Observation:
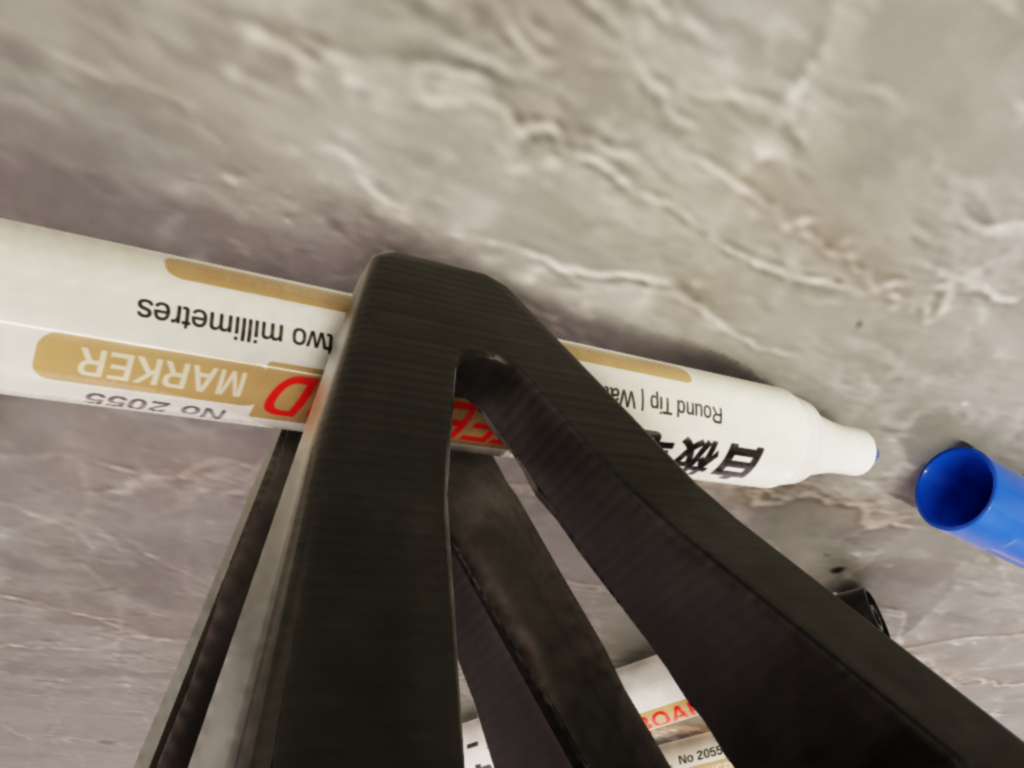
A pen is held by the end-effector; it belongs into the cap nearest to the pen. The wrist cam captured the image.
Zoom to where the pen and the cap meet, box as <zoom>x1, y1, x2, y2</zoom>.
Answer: <zoom>700, 290, 1020, 610</zoom>
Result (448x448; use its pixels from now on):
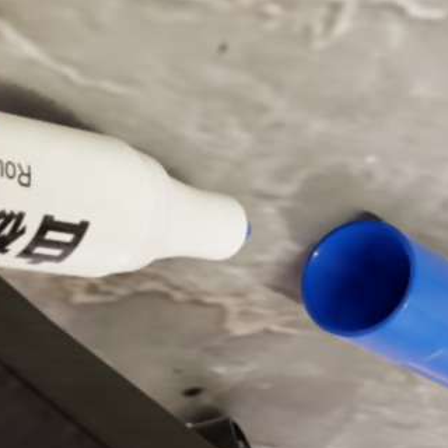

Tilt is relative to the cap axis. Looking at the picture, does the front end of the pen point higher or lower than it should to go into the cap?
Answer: higher

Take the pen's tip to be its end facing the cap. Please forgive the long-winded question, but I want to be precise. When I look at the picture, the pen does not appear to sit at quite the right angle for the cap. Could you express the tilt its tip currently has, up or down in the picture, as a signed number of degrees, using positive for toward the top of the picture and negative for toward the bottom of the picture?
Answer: +11°

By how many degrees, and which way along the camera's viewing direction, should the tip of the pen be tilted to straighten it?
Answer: 8° toward the camera

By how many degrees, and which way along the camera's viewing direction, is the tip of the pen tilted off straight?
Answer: 8° away from the camera

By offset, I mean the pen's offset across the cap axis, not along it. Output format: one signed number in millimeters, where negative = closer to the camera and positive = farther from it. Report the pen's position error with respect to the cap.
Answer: -1.8

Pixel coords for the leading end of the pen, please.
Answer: (248, 232)

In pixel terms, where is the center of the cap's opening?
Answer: (355, 277)

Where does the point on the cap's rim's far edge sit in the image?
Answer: (314, 256)

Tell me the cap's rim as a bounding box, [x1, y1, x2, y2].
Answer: [306, 226, 407, 329]

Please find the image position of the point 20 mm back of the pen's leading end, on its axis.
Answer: (121, 210)

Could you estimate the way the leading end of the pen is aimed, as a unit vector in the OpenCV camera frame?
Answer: [0.83, 0.15, 0.53]

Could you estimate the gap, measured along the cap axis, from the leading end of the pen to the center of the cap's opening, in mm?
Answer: 20.3

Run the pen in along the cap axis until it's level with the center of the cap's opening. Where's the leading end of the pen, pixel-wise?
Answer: (363, 290)

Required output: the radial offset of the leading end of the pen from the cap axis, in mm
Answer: 2.0
